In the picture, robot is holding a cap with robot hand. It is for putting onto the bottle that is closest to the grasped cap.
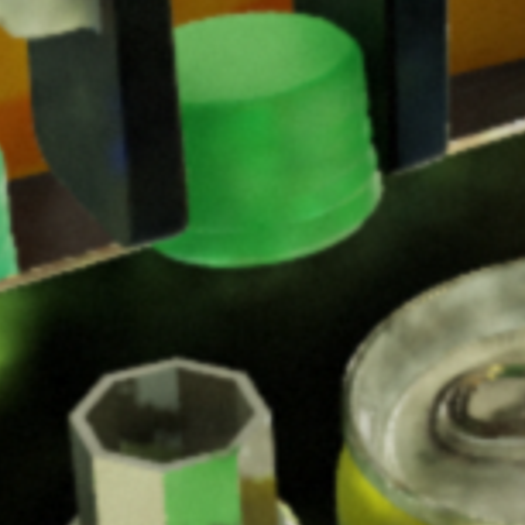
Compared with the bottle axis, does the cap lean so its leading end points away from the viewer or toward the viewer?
Toward
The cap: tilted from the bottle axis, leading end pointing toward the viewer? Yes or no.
Yes
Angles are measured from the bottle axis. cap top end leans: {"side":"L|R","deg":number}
{"side":"L","deg":3}
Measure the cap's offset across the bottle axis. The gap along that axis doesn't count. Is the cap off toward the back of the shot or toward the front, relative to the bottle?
Toward the back
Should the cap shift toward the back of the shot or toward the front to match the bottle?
Toward the front
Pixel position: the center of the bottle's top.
(169, 414)
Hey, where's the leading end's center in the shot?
(257, 219)
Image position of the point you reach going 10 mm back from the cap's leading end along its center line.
(245, 129)
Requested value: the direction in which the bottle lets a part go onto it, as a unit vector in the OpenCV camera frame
[0.04, 0.84, 0.54]
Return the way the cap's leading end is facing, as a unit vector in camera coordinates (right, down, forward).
[0.11, 0.91, 0.41]
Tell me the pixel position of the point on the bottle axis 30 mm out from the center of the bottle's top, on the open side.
(149, 167)
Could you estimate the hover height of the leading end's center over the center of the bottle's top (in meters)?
0.0186
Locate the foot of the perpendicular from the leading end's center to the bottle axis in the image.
(156, 263)
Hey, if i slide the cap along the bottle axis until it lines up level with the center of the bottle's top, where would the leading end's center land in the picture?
(268, 370)
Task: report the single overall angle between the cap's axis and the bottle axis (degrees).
9
